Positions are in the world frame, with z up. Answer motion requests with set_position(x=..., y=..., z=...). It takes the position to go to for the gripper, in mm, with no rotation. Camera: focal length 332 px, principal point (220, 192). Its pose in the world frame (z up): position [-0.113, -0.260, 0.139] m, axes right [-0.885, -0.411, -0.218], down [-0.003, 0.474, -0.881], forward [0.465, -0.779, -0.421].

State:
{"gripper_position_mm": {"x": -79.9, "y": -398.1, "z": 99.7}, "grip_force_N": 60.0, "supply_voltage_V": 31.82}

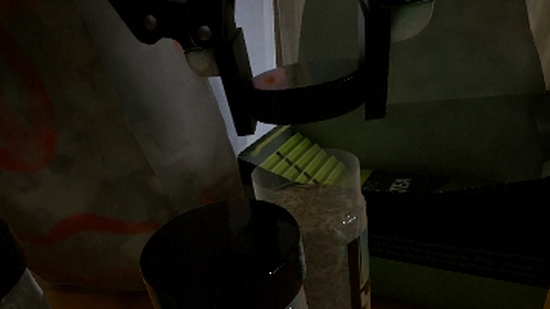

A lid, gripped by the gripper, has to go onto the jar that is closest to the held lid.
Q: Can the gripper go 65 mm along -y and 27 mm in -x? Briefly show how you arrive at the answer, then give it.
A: Now at {"x": -79.9, "y": -398.1, "z": 99.7}
Move by {"x": -27.0, "y": -65.0, "z": 0.0}
x: -79.9 - 27.0 = -106.9
y: -398.1 - 65.0 = -463.1
z: 99.7 + 0.0 = 99.7
So: set_position(x=-106.9, y=-463.1, z=99.7)
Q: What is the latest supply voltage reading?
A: 31.82 V
